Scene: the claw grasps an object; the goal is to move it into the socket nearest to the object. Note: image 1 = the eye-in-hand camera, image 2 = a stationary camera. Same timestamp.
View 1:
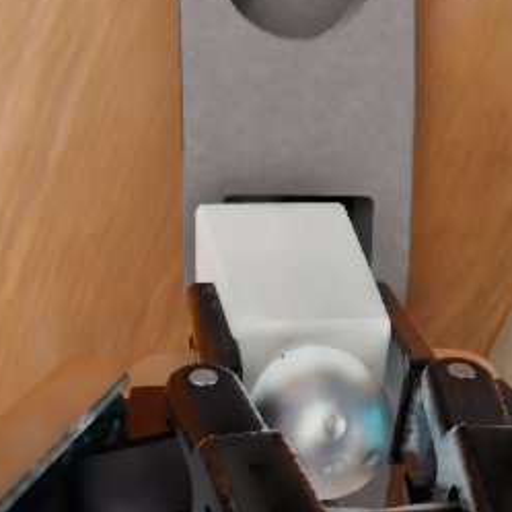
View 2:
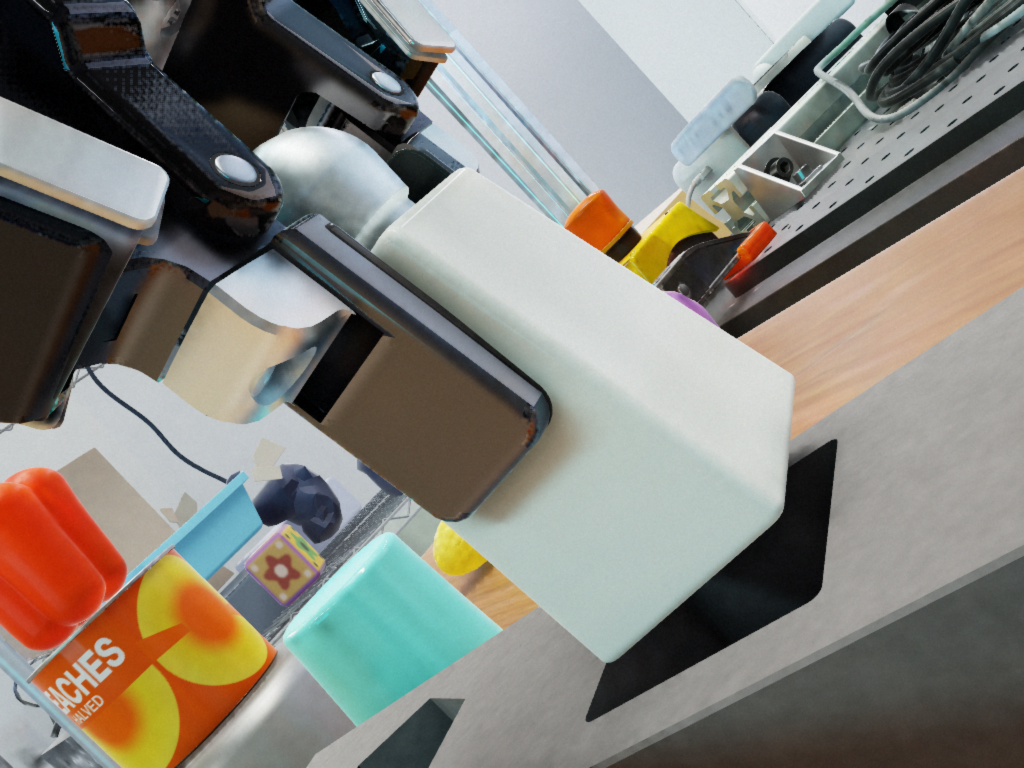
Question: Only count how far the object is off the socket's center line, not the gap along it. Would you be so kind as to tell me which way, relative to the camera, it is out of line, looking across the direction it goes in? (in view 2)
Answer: Away from the camera

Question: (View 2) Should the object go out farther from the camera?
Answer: No

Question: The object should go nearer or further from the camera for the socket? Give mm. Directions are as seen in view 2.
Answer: Nearer, 6.3 mm.

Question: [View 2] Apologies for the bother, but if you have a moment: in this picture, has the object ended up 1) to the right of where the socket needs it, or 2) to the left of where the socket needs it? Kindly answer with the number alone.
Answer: 1

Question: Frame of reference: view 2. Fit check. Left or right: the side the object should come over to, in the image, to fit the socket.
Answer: Left

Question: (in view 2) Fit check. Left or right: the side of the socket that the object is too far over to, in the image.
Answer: Right

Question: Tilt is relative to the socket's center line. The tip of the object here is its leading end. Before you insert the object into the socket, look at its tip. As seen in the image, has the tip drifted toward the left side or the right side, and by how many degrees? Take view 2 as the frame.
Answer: The right side, 10 degrees
